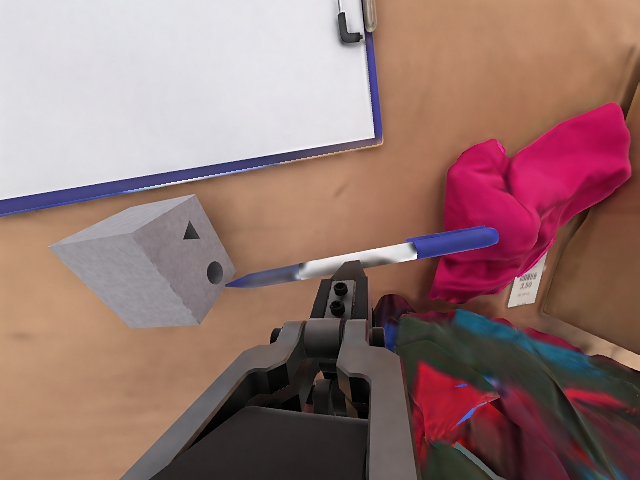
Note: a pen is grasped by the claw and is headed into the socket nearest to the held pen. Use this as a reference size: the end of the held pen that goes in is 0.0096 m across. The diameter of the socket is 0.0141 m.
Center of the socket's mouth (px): (215, 272)
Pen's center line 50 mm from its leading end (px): (304, 270)
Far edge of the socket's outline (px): (223, 272)
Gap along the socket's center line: 0.0051 m
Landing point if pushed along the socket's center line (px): (218, 286)
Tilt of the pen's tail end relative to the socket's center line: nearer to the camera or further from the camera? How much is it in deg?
Further, 7.2°
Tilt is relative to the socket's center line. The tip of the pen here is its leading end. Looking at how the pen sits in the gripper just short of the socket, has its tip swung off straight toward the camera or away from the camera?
Its tip has swung 7.2° toward the camera.
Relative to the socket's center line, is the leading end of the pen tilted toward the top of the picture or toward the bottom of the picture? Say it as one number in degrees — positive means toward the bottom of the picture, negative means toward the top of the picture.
4.7
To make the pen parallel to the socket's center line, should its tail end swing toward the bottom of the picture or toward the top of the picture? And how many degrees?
Down, 4.7°
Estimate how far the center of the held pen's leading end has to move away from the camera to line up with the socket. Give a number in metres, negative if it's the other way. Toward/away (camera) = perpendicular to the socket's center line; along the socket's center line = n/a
-0.0022
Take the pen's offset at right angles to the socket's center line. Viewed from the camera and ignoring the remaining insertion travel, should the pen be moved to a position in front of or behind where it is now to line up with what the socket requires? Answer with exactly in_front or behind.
in_front
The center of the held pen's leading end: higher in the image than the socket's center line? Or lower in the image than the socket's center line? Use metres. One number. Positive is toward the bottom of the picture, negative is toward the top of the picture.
0.0084
